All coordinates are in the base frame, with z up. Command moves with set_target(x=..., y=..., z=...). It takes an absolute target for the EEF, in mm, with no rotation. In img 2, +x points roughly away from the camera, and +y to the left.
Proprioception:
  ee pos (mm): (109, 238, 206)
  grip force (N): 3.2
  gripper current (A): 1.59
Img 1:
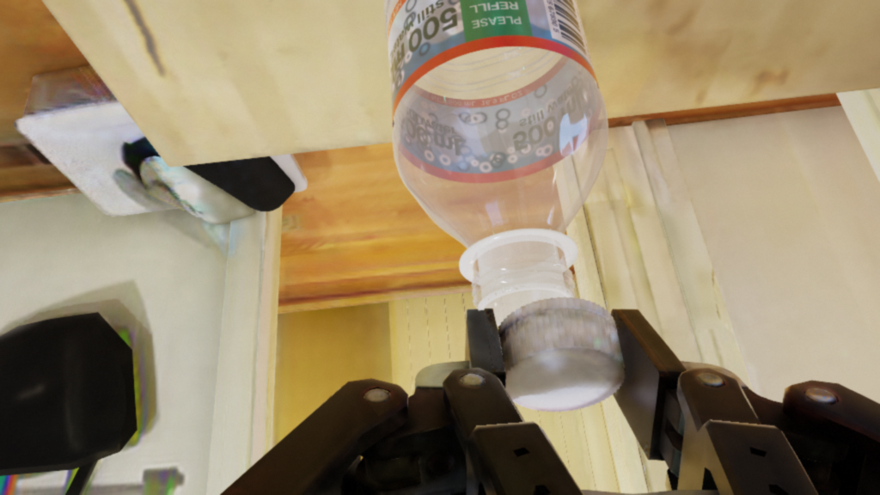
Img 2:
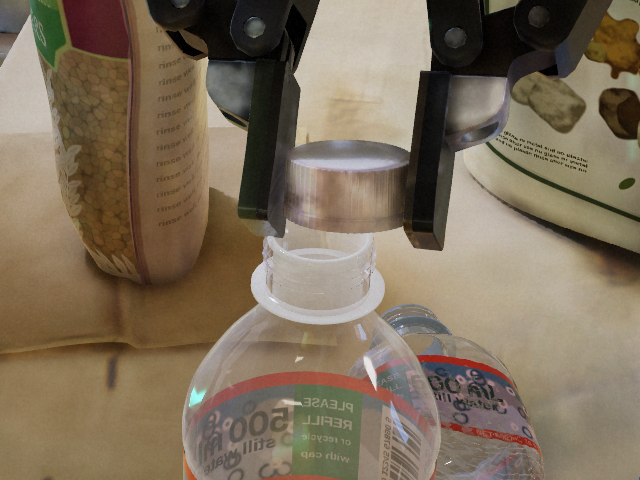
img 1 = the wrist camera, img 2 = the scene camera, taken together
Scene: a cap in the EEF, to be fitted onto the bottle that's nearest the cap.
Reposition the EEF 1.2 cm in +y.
set_target(x=109, y=250, z=206)
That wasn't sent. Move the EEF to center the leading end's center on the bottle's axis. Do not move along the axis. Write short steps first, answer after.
Now at (109, 238, 206)
Move by (2, 6, 0)
x: 109 + 2 = 111
y: 238 + 6 = 244
z: 206 + 0 = 206
Final answer: set_target(x=111, y=244, z=206)
